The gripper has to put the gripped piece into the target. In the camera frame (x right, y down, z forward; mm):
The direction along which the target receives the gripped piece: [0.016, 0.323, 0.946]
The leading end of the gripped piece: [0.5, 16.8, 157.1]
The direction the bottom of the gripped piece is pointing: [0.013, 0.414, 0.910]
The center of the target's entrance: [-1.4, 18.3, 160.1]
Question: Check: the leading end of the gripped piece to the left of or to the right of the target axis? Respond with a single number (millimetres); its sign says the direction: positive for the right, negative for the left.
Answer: +2.0

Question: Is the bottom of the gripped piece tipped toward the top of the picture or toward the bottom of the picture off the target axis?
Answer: Down

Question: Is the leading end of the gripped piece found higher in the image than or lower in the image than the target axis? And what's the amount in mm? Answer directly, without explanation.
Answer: 0.5 mm higher
